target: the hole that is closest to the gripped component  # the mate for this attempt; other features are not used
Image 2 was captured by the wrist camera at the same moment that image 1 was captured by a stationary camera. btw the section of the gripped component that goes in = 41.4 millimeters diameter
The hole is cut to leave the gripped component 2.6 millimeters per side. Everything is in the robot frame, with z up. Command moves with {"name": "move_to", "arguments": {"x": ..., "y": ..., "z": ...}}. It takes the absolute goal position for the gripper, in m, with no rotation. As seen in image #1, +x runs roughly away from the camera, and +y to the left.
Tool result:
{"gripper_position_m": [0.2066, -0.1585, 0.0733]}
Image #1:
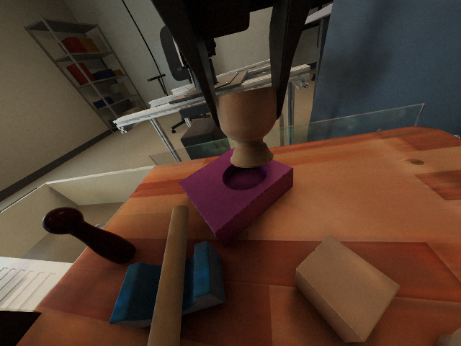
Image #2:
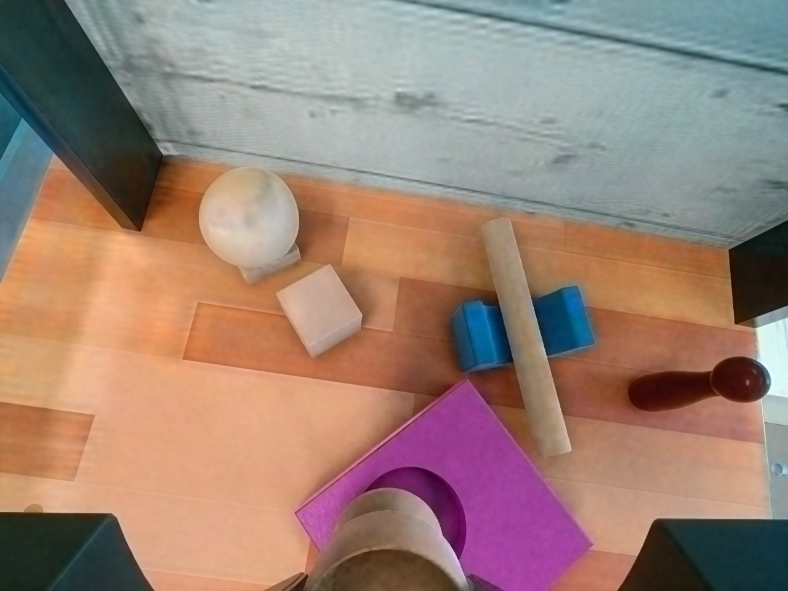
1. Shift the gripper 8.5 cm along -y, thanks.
{"name": "move_to", "arguments": {"x": 0.2066, "y": -0.2435, "z": 0.0733}}
